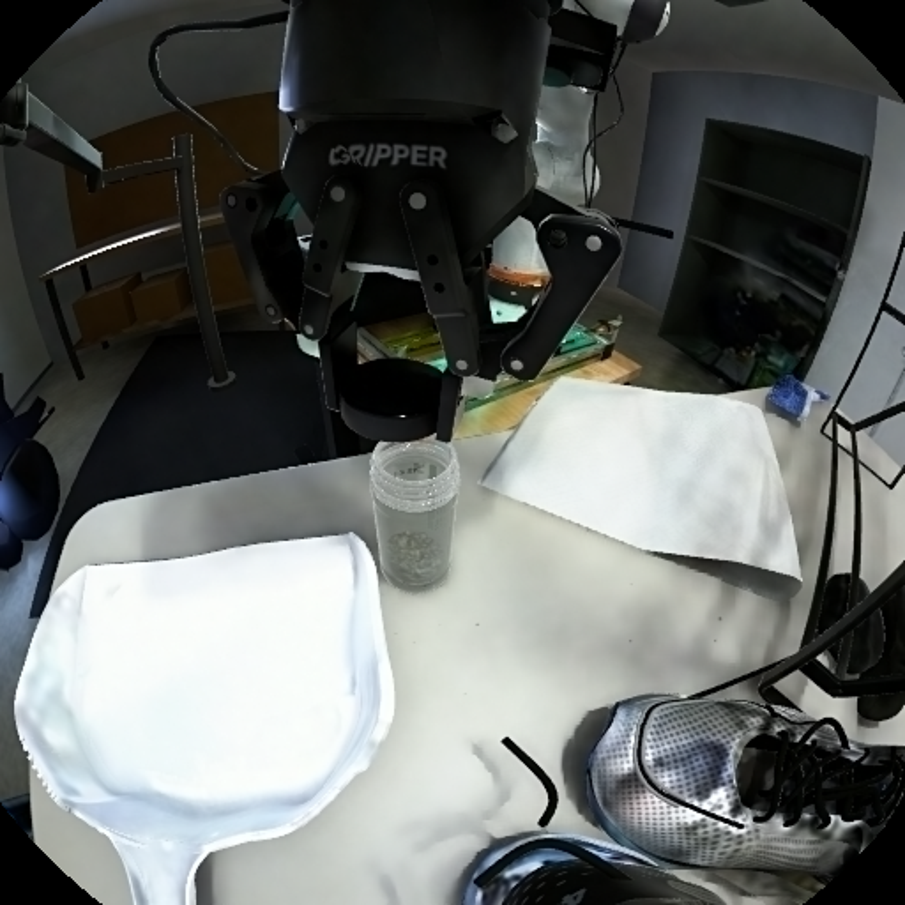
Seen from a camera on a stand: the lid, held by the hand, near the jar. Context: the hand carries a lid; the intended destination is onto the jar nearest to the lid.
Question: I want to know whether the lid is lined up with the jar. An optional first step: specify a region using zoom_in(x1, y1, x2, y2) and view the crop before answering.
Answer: zoom_in(280, 300, 510, 530)
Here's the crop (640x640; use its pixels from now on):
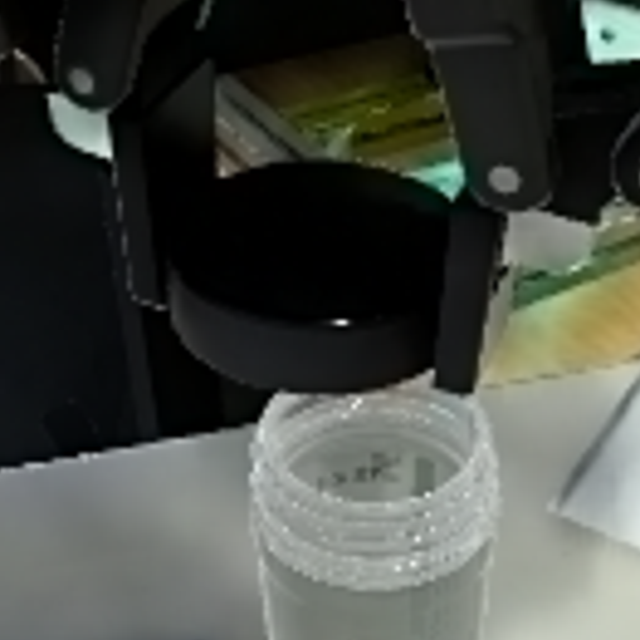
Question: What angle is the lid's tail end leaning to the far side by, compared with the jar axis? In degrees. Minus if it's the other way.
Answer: -0.9
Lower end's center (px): [321, 298]
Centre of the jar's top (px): [374, 427]
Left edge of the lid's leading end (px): [171, 295]
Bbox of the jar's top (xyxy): [256, 355, 493, 512]
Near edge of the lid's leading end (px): [319, 397]
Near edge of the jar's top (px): [378, 513]
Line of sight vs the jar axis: 48.8°
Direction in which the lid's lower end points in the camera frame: [-0.11, 0.75, 0.66]
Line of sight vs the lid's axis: 54.7°
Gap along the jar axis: 28 mm
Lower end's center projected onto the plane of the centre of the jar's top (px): [325, 428]
